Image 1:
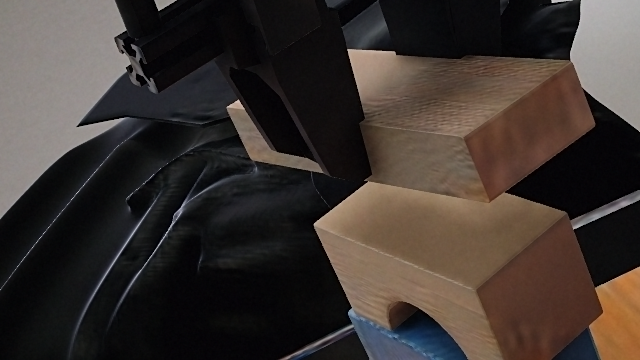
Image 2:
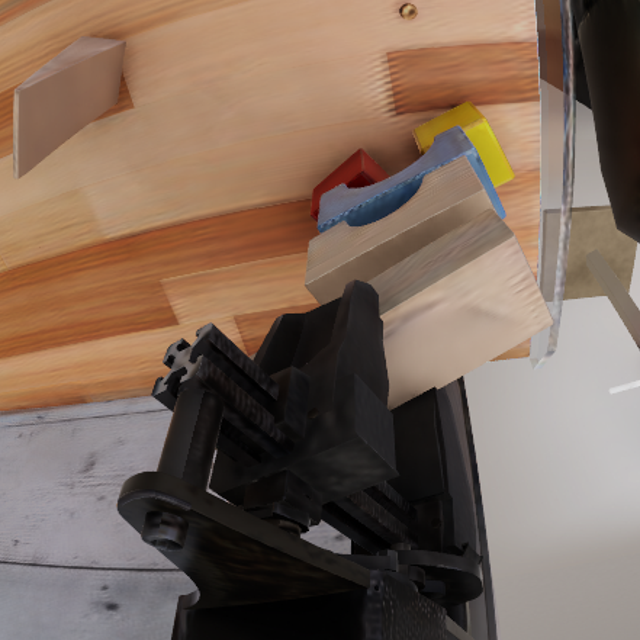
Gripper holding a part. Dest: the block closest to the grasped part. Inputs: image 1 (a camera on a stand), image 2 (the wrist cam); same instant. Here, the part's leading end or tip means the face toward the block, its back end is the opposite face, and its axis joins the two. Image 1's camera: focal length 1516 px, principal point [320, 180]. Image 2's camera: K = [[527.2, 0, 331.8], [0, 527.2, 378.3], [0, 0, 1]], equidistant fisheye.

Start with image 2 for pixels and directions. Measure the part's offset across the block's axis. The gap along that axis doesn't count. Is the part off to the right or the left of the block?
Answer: It's off to the left.
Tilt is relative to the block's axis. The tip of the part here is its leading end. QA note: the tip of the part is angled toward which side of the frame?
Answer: Left
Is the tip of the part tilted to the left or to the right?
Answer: The tip is tilted to the left.
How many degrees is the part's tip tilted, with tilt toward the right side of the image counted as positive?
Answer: -8°
